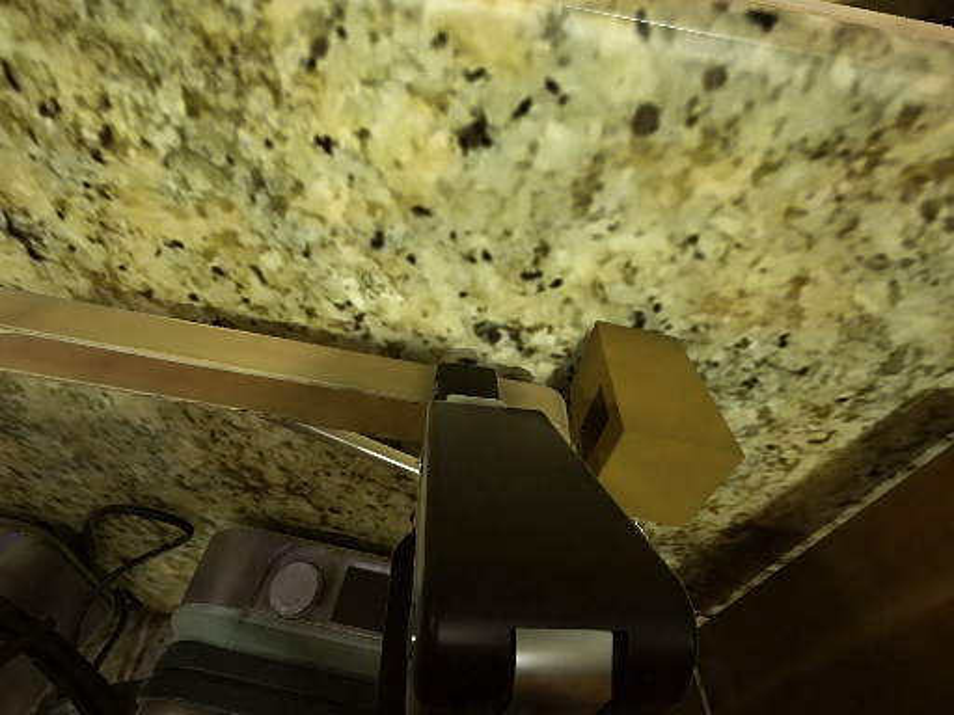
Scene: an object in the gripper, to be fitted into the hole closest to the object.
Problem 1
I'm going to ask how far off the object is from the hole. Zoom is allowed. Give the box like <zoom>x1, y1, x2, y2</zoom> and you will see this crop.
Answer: <zoom>360, 280, 660, 580</zoom>
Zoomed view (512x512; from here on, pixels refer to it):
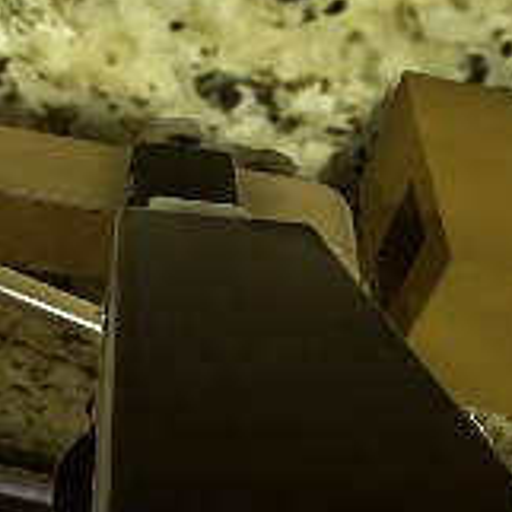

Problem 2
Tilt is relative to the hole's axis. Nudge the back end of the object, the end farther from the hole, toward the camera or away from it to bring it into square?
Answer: Away from it

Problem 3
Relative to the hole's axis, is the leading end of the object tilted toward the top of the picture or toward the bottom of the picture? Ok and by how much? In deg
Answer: 2° up

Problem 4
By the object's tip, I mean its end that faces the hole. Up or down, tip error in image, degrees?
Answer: Up 2°

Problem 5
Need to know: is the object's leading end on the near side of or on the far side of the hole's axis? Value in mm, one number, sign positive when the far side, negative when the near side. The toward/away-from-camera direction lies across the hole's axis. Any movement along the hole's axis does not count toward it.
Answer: 2.8
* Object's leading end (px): (352, 256)
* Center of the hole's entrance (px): (397, 249)
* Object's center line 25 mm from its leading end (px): (243, 237)
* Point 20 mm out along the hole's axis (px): (308, 230)
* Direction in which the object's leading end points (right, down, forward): [0.98, 0.18, 0.04]
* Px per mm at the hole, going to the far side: 1.5
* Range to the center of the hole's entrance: 15.3 cm
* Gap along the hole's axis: 8.7 mm
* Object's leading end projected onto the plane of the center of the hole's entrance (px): (391, 265)
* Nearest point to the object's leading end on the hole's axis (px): (359, 241)
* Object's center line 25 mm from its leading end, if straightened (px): (243, 233)
